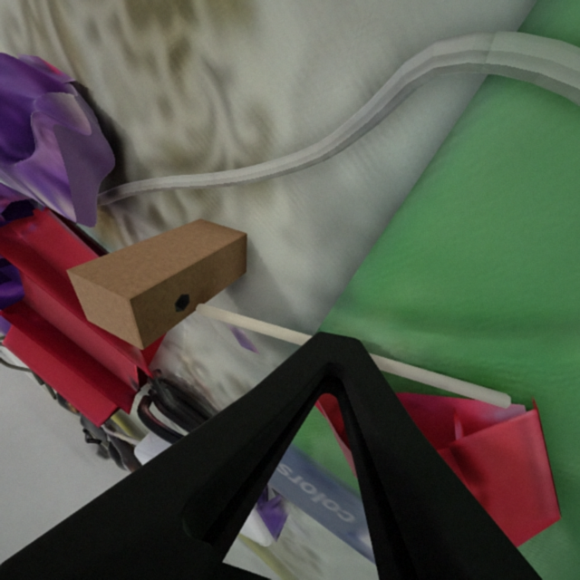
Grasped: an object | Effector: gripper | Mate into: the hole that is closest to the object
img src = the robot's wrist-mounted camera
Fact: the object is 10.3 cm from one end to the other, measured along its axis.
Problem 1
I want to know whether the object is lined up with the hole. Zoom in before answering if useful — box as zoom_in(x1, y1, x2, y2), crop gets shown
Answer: zoom_in(150, 250, 260, 360)
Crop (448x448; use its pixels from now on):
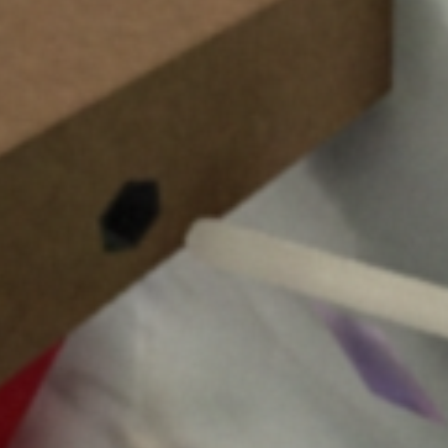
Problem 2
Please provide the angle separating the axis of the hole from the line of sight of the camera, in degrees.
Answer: 53
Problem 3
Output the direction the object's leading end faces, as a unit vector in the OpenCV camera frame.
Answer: [-0.94, -0.24, 0.25]
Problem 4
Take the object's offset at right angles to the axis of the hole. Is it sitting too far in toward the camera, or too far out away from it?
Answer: Too far out away from it
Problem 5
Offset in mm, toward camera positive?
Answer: -9.2 mm
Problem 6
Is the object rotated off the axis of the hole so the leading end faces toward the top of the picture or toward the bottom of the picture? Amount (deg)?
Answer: 6° down
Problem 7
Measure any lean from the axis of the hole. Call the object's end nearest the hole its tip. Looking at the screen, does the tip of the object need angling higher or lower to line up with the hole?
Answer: Higher
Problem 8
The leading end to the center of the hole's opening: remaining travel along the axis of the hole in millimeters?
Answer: 0.6 mm
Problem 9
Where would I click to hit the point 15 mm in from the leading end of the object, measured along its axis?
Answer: (338, 279)
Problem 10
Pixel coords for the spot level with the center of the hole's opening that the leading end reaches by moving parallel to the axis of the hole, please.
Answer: (191, 234)
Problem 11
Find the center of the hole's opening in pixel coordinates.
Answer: (131, 215)
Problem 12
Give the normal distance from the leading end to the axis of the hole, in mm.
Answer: 9.2
